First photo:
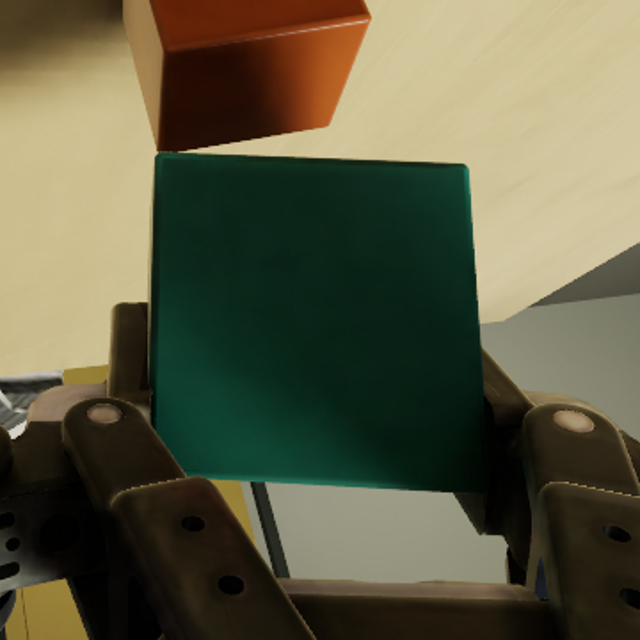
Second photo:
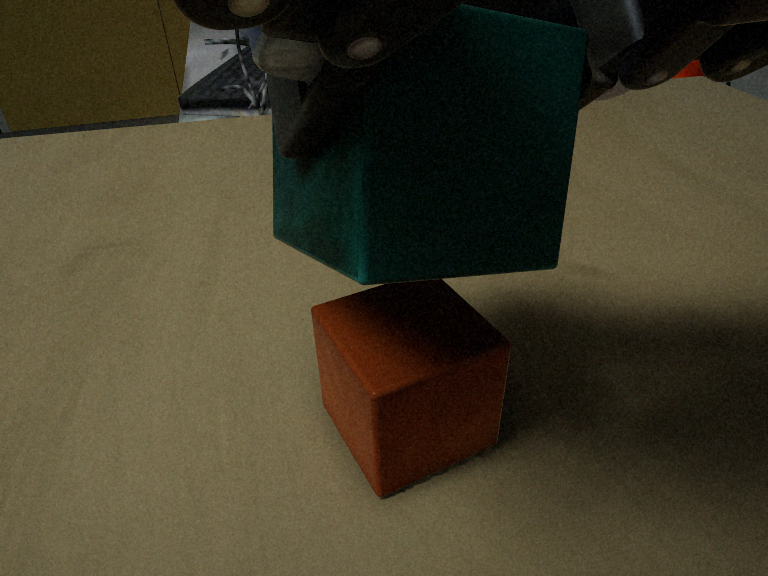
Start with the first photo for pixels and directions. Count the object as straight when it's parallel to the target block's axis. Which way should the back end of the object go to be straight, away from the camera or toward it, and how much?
Toward the camera, 11 degrees.
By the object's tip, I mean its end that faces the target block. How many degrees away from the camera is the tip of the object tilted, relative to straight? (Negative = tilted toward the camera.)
-11°
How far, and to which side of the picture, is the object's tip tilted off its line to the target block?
17° to the right
